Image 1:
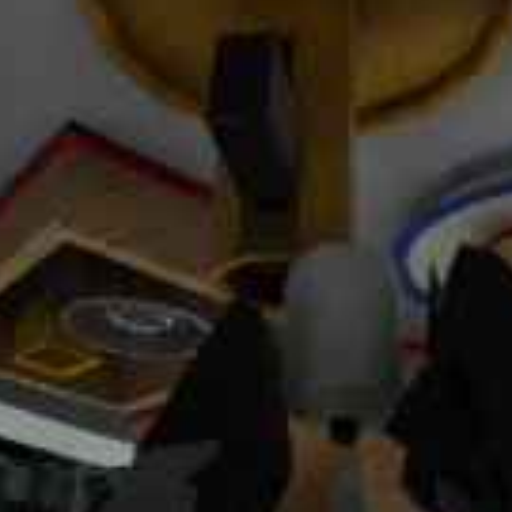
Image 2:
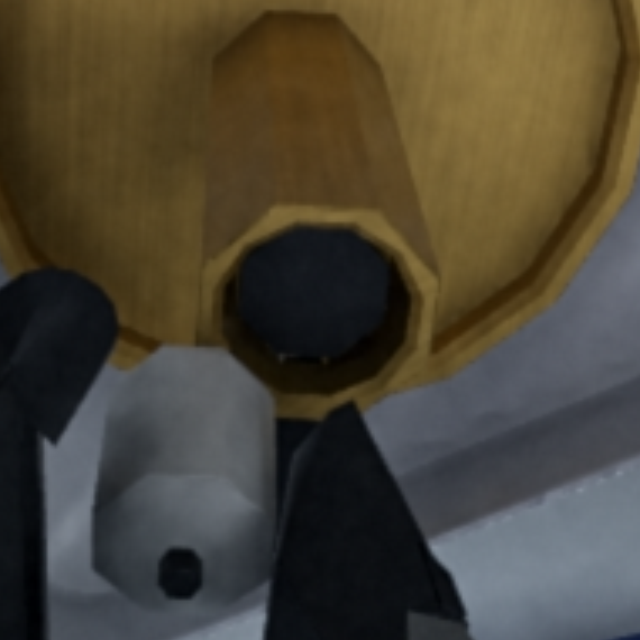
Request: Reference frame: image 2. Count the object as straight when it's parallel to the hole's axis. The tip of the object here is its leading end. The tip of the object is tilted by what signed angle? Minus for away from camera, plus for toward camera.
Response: +5°

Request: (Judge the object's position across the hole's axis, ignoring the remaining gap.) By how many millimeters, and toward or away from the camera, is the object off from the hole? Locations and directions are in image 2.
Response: 8 mm away from the camera.

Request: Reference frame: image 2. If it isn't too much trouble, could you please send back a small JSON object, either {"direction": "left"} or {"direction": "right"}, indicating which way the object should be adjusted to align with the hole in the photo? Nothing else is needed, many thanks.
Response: {"direction": "right"}

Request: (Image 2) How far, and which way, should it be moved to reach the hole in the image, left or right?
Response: 12 mm right
